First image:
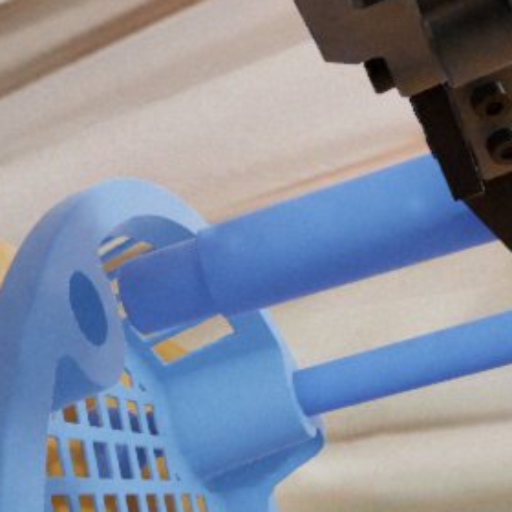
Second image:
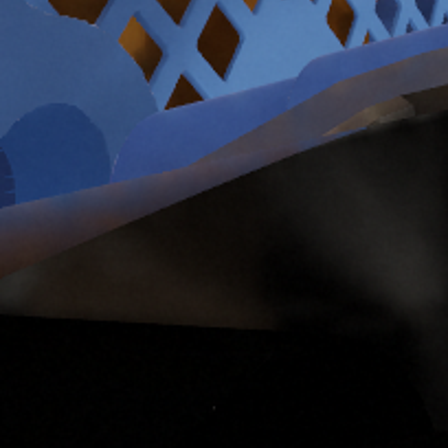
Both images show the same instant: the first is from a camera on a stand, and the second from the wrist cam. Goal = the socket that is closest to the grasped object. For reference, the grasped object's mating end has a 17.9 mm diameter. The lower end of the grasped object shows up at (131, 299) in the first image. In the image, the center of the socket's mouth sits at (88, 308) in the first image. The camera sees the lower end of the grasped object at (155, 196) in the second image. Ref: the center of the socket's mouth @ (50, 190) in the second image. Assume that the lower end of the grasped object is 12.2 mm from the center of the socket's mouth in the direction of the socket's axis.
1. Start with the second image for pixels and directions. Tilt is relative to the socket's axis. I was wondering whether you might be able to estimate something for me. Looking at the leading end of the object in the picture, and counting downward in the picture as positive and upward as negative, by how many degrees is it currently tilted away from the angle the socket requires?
+2.2°
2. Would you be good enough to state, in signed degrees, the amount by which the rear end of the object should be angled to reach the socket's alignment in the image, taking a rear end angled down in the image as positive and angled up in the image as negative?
+2.2°
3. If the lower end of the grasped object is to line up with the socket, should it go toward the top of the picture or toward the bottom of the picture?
up
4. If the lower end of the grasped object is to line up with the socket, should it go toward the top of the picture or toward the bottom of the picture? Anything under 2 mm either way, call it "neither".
up
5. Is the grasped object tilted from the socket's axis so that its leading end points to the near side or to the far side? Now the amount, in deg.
near side, 2.3°
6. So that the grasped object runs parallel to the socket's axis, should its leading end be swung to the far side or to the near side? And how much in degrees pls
far side, 2.3°
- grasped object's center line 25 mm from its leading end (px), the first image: (234, 267)
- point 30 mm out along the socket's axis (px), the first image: (203, 269)
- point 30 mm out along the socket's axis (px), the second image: (307, 133)
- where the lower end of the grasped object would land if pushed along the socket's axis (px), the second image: (51, 219)
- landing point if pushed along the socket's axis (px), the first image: (85, 315)
